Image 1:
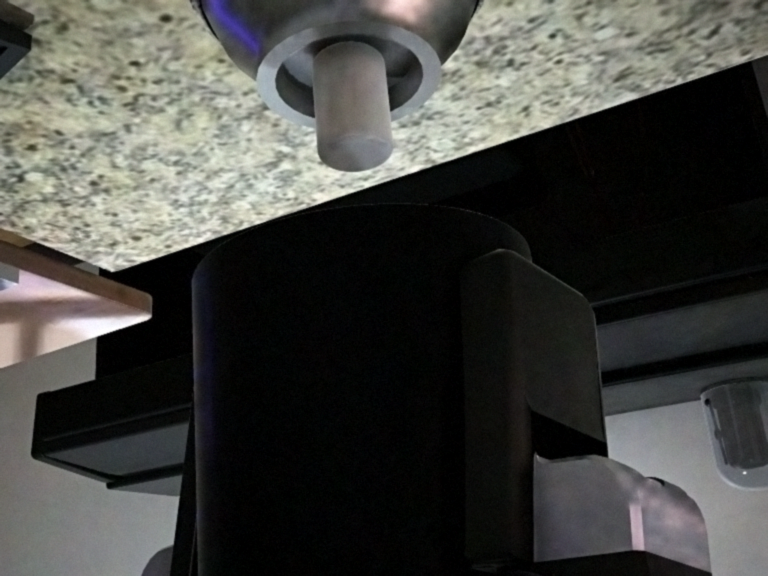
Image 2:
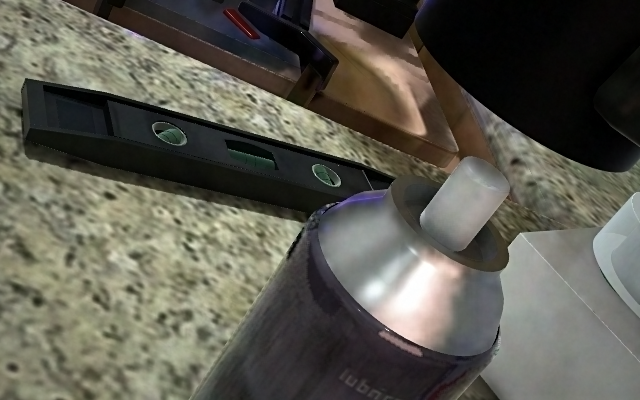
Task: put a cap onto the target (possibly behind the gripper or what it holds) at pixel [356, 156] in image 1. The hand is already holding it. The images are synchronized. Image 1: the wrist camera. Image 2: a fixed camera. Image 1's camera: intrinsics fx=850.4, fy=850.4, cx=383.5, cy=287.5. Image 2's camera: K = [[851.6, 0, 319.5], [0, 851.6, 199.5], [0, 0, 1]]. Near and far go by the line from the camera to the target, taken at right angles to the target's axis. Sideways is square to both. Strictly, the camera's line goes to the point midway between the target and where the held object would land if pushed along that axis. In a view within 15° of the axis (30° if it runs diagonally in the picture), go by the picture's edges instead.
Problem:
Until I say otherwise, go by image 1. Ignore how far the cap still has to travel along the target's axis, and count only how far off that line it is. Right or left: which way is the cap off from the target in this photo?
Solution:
It's off to the left.

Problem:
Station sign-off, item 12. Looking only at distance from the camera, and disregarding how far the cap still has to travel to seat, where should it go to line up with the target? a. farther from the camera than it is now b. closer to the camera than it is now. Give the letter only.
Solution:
b

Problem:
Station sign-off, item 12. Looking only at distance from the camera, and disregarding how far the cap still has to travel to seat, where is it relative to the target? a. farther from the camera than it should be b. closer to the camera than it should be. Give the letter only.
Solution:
a

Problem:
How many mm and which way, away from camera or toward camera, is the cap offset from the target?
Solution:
4.7 mm away from the camera.
